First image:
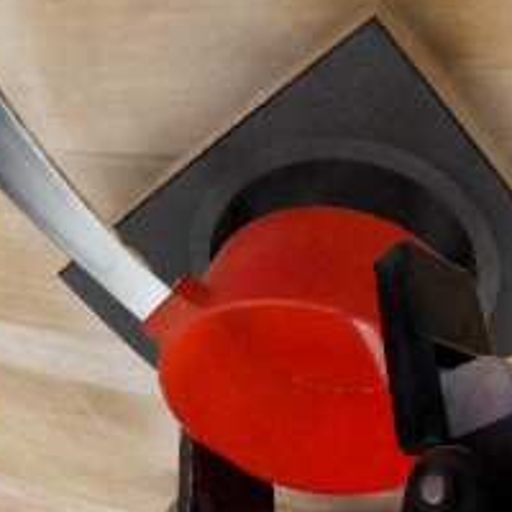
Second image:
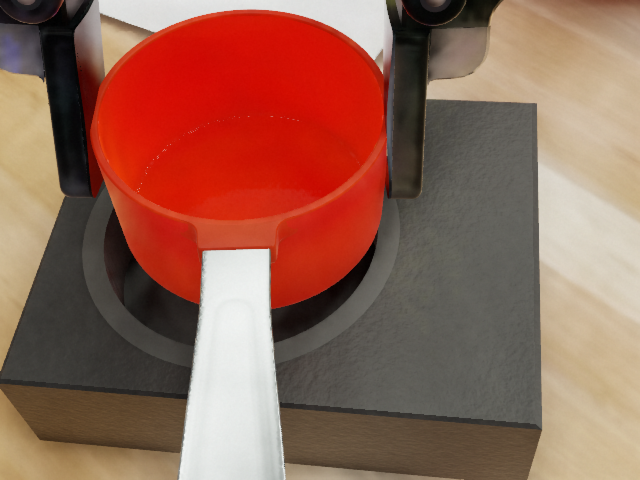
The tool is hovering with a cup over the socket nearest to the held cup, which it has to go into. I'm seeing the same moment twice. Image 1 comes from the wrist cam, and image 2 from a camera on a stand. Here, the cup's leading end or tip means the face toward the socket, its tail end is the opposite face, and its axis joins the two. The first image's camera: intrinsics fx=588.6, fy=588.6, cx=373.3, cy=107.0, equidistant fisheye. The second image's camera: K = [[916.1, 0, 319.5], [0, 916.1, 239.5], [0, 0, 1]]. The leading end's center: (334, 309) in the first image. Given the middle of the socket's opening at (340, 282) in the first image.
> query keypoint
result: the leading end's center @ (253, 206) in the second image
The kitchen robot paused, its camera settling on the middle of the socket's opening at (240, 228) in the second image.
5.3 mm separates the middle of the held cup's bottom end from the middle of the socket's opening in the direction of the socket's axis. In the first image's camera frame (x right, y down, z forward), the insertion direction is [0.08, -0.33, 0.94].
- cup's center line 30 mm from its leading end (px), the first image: (309, 406)
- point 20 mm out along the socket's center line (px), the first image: (328, 337)
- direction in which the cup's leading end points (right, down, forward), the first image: [0.11, -0.37, 0.92]
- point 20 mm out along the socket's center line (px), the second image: (227, 174)
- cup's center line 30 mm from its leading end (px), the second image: (242, 116)
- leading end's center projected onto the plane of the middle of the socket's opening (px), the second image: (256, 220)
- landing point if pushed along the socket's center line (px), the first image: (337, 296)
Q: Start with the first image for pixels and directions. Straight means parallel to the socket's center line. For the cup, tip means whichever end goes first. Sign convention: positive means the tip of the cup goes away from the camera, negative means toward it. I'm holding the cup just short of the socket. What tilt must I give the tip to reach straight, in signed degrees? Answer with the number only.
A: 3
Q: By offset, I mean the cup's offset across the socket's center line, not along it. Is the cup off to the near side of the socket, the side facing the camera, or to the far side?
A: far
